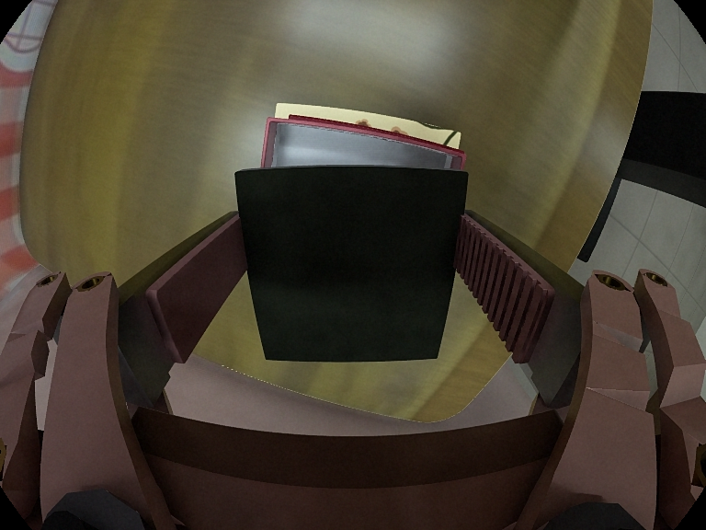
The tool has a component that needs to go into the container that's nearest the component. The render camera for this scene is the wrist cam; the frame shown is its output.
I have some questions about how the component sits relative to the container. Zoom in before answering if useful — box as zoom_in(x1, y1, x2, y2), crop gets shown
zoom_in(120, 0, 560, 440)
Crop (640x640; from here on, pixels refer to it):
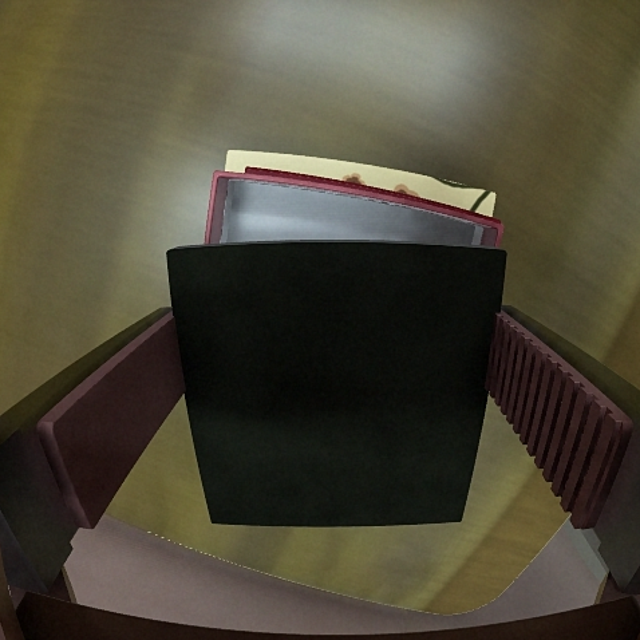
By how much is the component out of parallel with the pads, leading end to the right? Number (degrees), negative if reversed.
-1
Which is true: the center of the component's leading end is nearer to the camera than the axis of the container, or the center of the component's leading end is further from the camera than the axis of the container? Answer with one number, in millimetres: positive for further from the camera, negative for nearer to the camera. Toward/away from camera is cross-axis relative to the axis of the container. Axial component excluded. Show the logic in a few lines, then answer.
Leading end at (336, 395), container at (335, 339)
Gap along the axis ≈ 14.9 mm
Pushed straight in, it lands at (336, 374)
Its miss has a component of 34.9 px further from the camera
Scale that way ≈ 3.24 px/mm
Offset = 34.9 / 3.24 = 10.8 mm
Answer: 10.8
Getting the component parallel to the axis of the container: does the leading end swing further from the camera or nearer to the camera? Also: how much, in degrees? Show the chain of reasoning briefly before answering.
If it were straight, the component would be seen about 25° from end-on
It's seen about 27° from end-on
Its rear end leans 27 - 25 = 2° further from the camera, so its leading end points nearer to the camera
Answer: 2 degrees further
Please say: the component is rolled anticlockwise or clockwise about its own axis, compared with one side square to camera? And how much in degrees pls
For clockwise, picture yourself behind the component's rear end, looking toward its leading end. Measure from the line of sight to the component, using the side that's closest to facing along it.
1 degree clockwise
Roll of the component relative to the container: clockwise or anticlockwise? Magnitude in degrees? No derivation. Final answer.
10 degrees anticlockwise
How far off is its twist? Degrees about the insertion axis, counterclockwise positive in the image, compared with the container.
+10
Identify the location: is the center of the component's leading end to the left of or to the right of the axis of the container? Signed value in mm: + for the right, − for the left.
0.1
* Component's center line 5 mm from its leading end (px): (336, 404)
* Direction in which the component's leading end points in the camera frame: [-0.02, -0.43, 0.90]
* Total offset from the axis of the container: 10.8 mm
